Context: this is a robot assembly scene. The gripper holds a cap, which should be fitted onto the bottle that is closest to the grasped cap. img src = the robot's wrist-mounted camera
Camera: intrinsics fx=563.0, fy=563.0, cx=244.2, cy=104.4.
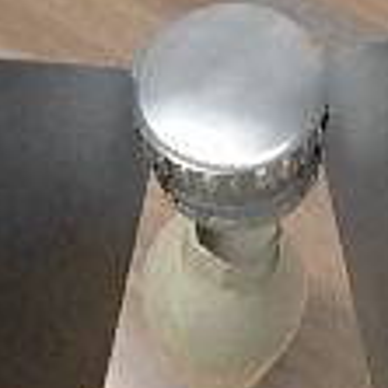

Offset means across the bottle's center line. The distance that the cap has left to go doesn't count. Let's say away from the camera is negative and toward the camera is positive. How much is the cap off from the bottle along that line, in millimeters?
+6.2 mm

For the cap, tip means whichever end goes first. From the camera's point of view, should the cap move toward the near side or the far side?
Toward the far side.

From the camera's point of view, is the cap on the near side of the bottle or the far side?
The near side.

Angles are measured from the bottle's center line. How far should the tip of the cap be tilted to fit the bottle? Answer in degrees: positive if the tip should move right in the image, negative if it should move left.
-6°

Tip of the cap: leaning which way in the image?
Right

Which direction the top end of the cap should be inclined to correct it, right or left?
It should be inclined to the right.
